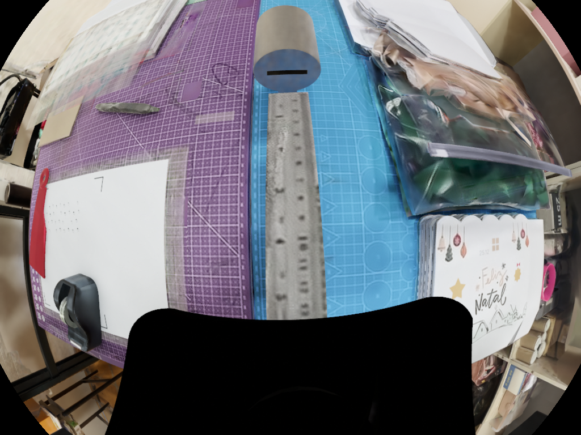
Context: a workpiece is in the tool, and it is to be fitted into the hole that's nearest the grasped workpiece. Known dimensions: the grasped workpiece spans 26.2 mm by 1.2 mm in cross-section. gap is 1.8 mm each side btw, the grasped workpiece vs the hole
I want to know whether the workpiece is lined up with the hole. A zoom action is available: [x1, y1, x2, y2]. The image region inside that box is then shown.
[190, 30, 370, 210]
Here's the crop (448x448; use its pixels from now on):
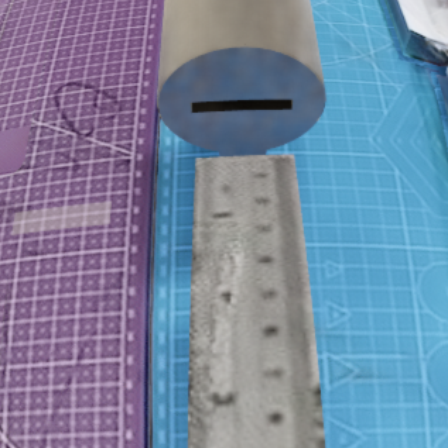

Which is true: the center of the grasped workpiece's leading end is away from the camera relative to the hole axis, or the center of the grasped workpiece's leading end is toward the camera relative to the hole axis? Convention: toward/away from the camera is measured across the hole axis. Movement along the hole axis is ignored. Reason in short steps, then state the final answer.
Leading end at x=244, y=157, hole at x=241, y=105
Gap along the axis ≈ 23.8 mm
Pushed straight in, it lands at x=242, y=96
Its miss has a component of 9.1 px toward the camera
Scale that way ≈ 2.2 px/mm
Offset = 9.1 / 2.2 = 4.1 mm
So: Toward

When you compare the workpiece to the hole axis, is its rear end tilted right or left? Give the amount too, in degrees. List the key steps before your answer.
Leading end at x=244, y=157
50 mm back along its center line: x=250, y=302
If it were straight, that would be at x=252, y=326
The difference has a component of 0.3 px left
At about 4.44 px/mm, that's 0.3 / 4.44 = 0.1 mm
Its rear end leans asin(0.1 / 50) = 0° that way
So: 0°

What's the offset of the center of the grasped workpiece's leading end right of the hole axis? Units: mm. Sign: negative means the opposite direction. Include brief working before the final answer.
Leading end at x=244, y=157, hole at x=241, y=105
Gap along the axis ≈ 23.8 mm
Pushed straight in, it lands at x=242, y=96
Its miss has a component of 0.9 px right
Scale that way ≈ 3.45 px/mm
Offset = 0.9 / 3.45 = 0.3 mm
So: 0.3

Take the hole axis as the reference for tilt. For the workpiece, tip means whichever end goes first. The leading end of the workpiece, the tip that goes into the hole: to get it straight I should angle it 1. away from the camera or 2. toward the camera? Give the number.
2

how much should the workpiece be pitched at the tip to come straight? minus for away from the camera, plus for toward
+13°
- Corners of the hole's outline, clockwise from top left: x=190, y=102, x=292, y=99, x=291, y=109, x=191, y=112
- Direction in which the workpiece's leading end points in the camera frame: [-0.03, -0.95, 0.32]
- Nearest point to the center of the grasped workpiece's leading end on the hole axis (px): x=244, y=166
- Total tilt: 13°
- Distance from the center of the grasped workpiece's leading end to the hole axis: 4.1 mm
